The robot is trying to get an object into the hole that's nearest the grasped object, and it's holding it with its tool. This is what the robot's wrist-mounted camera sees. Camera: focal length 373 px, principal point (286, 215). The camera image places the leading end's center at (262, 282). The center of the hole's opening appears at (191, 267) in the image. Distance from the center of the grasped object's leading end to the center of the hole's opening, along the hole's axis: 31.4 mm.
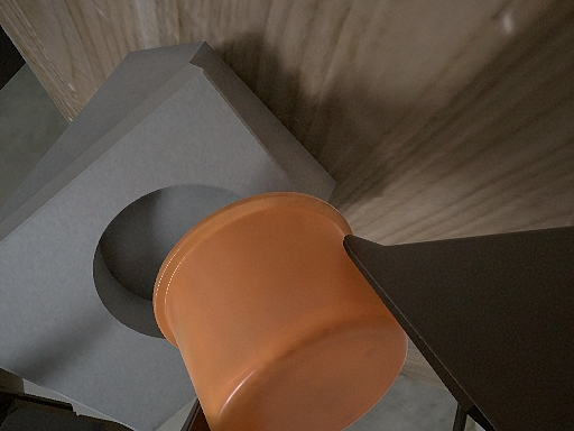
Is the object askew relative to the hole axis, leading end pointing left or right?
Left

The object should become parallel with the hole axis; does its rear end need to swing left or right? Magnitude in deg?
Left, 1.8 degrees

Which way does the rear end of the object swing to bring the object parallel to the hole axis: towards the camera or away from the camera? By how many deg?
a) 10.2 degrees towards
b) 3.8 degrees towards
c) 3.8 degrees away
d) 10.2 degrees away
a

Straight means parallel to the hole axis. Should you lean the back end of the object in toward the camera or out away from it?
toward

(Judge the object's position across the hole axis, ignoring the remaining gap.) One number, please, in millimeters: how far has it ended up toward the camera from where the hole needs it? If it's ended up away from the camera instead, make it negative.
+5.9 mm

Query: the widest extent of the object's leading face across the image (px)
213 px

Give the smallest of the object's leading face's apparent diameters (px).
145 px

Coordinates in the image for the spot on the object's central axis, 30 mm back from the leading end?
(305, 365)

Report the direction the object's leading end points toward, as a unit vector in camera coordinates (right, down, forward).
[-0.39, -0.53, 0.75]

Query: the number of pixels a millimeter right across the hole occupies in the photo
2.8

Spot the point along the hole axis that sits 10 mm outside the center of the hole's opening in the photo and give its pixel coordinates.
(195, 282)

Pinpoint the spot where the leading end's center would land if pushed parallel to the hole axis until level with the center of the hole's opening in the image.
(239, 236)

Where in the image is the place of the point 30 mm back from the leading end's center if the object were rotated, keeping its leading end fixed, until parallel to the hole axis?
(298, 353)
